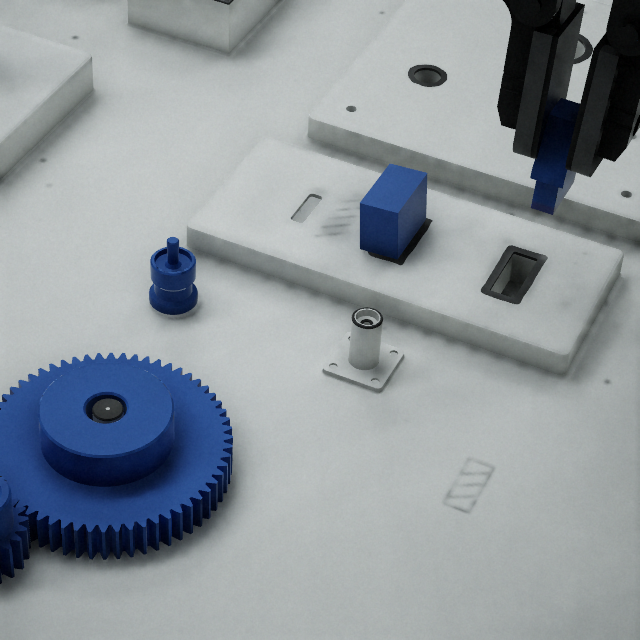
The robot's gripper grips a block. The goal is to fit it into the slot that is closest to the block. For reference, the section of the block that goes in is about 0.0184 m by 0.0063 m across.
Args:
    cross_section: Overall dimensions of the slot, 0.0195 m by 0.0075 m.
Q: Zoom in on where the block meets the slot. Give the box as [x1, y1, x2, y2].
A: [310, 70, 640, 400]
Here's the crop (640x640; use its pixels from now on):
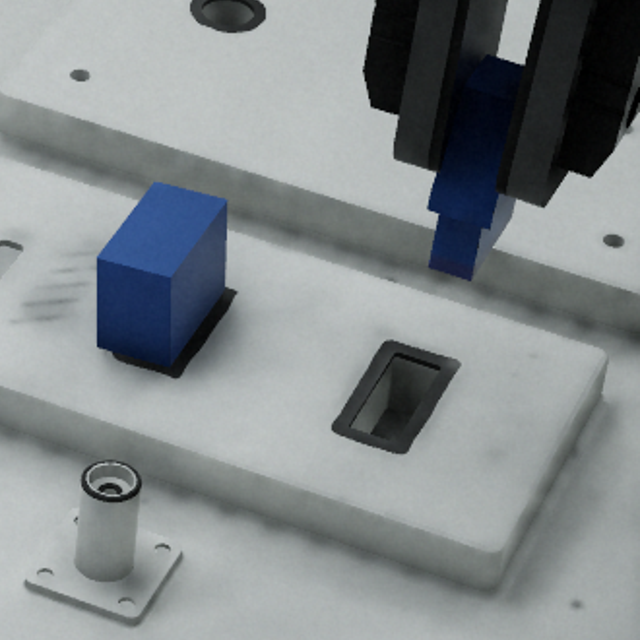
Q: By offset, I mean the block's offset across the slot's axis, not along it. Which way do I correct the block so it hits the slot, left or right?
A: left
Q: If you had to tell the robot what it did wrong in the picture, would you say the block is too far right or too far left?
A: I'd say it's too far right.
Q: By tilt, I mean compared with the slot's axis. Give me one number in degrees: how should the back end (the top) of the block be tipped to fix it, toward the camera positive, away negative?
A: +4°
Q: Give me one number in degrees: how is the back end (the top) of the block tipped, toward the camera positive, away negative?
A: -4°
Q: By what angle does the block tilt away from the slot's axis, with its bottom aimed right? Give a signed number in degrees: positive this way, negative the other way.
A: -2
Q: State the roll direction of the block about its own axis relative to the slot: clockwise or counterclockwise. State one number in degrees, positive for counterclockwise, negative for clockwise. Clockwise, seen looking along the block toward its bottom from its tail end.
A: 0
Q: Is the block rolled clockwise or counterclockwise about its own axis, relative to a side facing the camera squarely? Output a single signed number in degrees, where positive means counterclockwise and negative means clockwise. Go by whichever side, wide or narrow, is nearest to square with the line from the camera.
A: -12
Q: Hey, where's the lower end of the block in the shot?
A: (470, 242)
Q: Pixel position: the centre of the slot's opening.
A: (395, 396)
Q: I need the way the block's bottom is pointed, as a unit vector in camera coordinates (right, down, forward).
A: [-0.09, 0.78, 0.62]
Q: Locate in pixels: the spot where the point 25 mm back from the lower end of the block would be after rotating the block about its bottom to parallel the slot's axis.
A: (495, 94)
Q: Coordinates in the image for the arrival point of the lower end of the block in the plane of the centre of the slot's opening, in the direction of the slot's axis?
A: (443, 400)
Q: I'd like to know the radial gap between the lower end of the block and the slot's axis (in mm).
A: 7.0 mm
